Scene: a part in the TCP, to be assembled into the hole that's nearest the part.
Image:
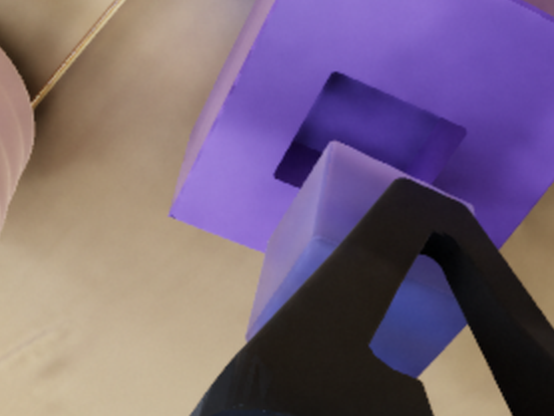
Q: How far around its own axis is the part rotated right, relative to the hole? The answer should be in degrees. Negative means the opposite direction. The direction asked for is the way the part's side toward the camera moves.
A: +0.4

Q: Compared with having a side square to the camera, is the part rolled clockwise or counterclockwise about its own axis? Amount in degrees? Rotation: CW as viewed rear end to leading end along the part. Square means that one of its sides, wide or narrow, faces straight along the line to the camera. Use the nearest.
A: Clockwise, 24.1 deg

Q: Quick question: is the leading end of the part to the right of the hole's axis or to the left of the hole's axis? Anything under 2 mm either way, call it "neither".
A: neither
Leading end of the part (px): (369, 223)
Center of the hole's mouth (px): (368, 154)
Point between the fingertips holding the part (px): (386, 251)
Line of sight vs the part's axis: 39.5 deg
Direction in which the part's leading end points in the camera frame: [0.11, -0.54, 0.84]
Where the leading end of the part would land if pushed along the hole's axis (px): (367, 154)
